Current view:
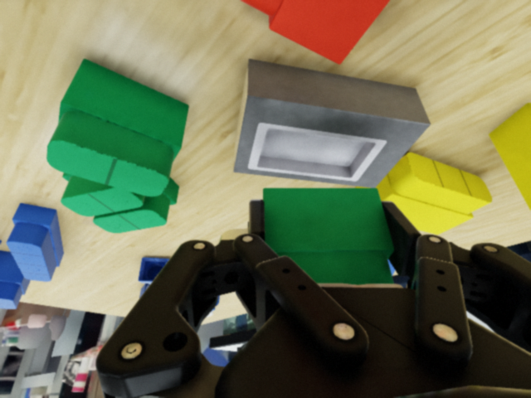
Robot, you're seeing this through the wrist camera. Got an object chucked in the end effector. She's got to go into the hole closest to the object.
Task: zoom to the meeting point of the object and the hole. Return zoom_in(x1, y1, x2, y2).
zoom_in(220, 100, 490, 370)
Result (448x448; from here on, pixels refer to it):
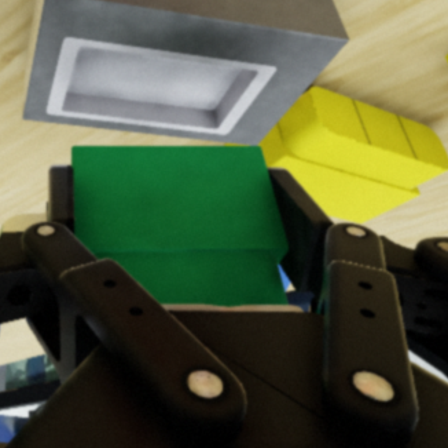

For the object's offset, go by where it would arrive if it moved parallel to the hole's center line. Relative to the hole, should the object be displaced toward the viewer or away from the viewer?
Toward the viewer

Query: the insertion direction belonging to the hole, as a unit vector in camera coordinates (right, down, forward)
[-0.01, -0.84, 0.54]

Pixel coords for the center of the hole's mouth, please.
(155, 91)

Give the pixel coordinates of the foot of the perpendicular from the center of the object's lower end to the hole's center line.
(165, 170)

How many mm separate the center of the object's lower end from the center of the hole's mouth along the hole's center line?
35.7 mm

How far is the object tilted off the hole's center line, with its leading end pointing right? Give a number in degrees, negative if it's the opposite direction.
-1

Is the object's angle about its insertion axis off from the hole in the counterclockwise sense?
Yes.

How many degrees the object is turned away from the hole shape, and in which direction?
10° counterclockwise

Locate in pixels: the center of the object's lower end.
(160, 173)

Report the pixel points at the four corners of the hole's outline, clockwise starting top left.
(79, 45), (259, 71), (217, 129), (61, 110)

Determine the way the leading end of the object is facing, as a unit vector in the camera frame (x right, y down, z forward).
[-0.01, -0.80, 0.60]

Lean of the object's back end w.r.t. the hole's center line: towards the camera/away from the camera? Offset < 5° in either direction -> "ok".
ok

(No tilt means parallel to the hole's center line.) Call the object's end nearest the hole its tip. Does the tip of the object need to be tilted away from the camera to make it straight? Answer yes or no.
no

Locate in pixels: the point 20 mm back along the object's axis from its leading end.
(166, 222)

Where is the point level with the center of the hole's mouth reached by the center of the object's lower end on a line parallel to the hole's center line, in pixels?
(151, 95)

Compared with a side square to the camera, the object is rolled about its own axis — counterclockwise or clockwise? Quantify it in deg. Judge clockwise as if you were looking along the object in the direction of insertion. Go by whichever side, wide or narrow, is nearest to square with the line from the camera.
13° clockwise

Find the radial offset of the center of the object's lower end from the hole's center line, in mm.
2.5
